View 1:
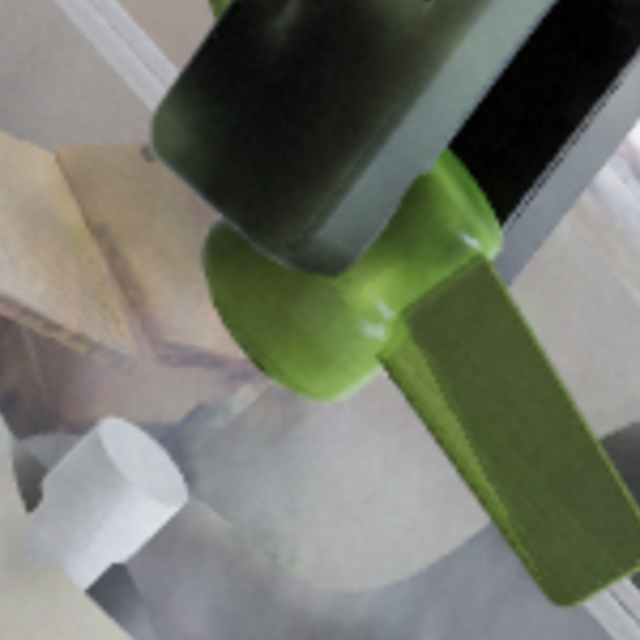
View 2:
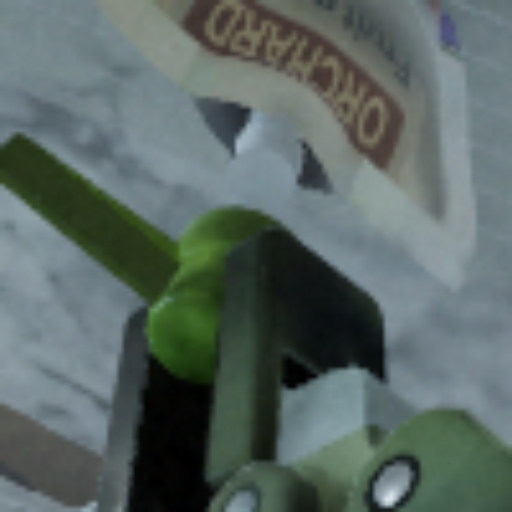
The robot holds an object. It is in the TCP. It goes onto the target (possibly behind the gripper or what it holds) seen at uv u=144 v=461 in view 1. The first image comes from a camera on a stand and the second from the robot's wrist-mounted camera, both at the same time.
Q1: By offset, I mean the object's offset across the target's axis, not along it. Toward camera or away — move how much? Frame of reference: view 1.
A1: 3.7 mm toward the camera.

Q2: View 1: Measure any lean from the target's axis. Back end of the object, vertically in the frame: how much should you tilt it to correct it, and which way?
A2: 7.3°, up

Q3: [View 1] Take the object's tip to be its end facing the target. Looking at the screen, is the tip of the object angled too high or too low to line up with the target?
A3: Too high

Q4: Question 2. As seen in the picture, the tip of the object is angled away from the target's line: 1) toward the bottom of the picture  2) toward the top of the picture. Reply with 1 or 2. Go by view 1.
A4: 2

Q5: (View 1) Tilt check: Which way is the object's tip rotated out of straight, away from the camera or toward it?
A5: The tip is rotated 5.3° away from the camera.

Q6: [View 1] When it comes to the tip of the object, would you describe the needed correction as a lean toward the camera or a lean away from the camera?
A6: Toward

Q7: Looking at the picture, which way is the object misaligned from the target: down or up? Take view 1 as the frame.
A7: Up

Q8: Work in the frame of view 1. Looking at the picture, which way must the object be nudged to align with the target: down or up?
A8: Down
